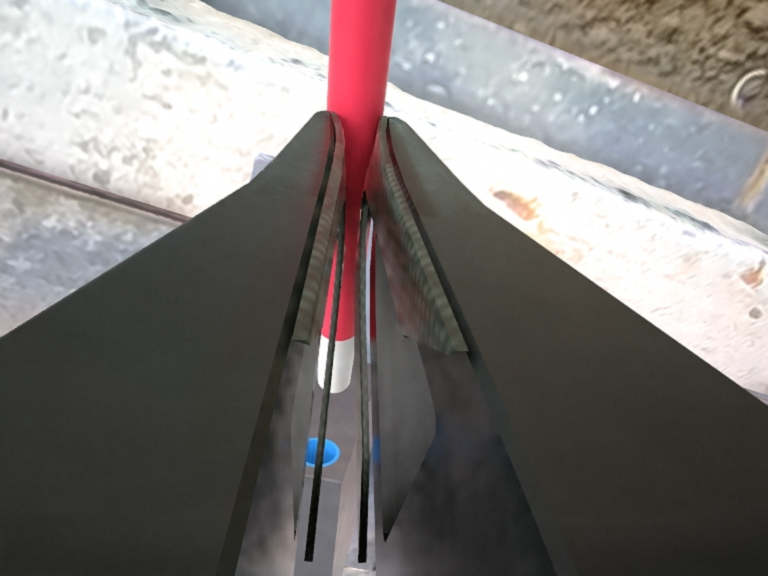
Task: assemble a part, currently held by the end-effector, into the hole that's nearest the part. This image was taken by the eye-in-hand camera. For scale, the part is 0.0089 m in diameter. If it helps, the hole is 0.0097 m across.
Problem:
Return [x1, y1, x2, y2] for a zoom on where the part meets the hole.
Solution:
[160, 210, 480, 530]
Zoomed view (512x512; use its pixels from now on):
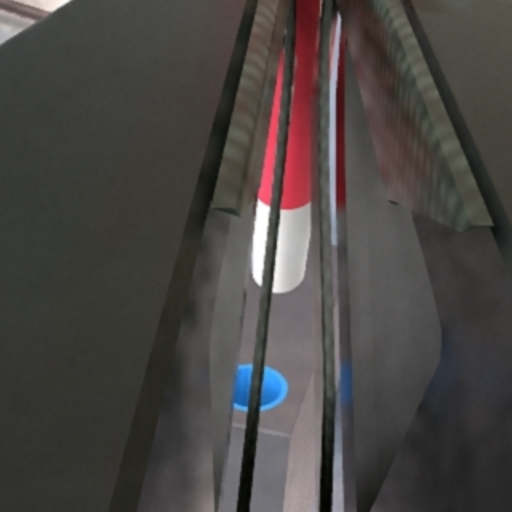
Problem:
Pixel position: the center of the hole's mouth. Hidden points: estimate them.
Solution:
x=252, y=386
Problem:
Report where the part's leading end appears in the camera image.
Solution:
x=278, y=275
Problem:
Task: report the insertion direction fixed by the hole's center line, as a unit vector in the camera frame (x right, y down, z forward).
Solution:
[-0.11, 0.92, 0.38]
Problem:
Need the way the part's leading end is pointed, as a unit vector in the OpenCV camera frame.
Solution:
[-0.11, 0.72, 0.68]
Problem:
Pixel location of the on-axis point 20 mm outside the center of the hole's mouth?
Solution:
x=260, y=283
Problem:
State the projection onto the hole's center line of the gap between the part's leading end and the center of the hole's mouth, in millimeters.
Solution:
23.4
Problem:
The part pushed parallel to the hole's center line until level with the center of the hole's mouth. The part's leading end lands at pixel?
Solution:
x=267, y=398
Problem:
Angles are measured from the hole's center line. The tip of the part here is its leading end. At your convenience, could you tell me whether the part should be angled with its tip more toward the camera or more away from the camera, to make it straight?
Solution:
Toward
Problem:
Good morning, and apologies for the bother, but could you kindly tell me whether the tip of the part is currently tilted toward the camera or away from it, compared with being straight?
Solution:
Away
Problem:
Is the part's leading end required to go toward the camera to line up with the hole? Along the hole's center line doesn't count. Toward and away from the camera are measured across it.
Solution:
No
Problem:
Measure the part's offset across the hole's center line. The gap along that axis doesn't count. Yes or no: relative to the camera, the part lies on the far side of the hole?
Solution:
No
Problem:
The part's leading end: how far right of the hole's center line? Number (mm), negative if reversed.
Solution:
2.6
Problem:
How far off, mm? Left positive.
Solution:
-2.6 mm
